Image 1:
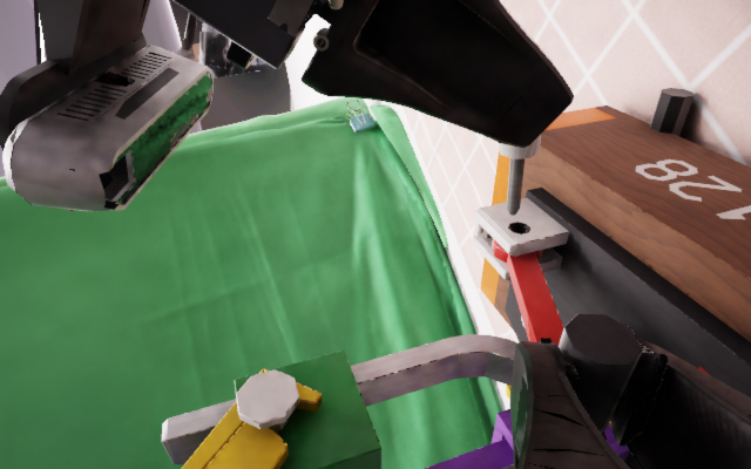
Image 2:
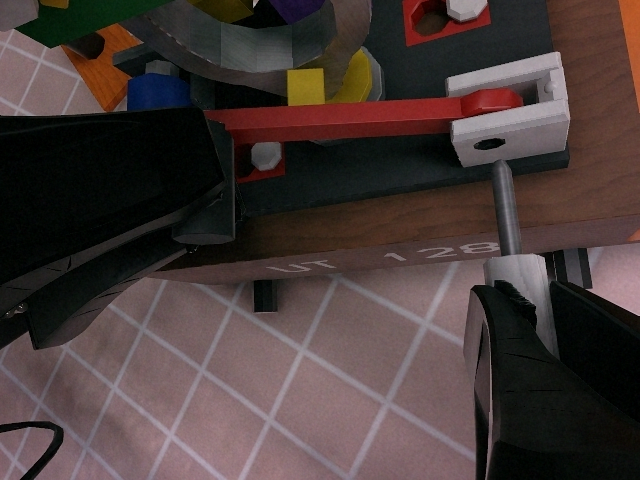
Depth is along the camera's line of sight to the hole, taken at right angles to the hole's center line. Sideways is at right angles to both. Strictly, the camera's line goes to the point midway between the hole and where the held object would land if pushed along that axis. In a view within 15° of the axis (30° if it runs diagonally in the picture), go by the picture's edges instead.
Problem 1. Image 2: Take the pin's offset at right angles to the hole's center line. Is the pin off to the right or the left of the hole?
It's off to the right.
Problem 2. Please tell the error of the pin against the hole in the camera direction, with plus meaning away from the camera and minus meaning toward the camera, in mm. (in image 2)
-2.8 mm
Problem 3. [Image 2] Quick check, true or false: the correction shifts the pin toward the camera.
False
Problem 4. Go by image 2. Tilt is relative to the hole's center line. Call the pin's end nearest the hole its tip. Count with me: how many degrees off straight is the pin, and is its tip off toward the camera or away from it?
4.0 degrees, away from the camera.
